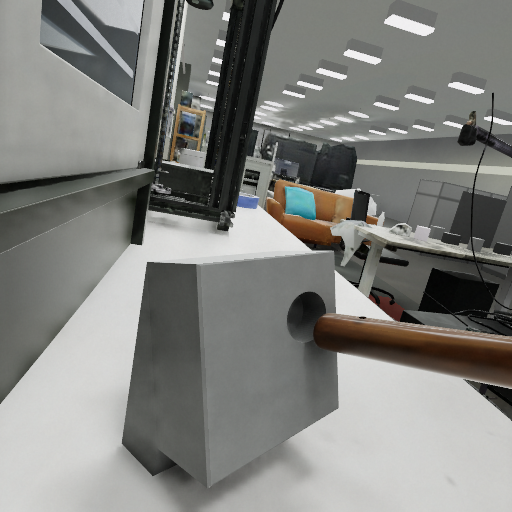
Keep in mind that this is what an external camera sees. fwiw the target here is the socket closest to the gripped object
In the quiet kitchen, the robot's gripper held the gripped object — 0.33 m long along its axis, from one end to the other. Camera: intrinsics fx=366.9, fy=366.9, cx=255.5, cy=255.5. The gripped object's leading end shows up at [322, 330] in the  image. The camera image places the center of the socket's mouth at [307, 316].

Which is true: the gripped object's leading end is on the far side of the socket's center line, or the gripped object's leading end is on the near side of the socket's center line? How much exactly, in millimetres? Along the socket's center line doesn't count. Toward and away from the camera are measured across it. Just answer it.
far side, 6.5 mm
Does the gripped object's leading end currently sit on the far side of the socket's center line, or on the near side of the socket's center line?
far side
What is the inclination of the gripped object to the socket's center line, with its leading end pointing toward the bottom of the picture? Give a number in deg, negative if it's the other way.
1
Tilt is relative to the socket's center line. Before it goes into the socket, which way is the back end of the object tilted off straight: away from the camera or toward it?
The back end is tilted 3° away from the camera.
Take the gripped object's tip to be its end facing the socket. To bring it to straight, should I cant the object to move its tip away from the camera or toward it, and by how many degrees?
Tip away from the camera, 3°
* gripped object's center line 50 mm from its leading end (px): [487, 358]
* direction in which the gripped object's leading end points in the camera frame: [-0.73, -0.01, 0.69]
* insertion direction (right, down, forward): [-0.69, -0.01, 0.73]
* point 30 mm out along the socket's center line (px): [390, 330]
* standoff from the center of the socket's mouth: 2.3 mm
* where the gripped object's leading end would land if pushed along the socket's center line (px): [317, 329]
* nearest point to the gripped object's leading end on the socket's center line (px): [313, 317]
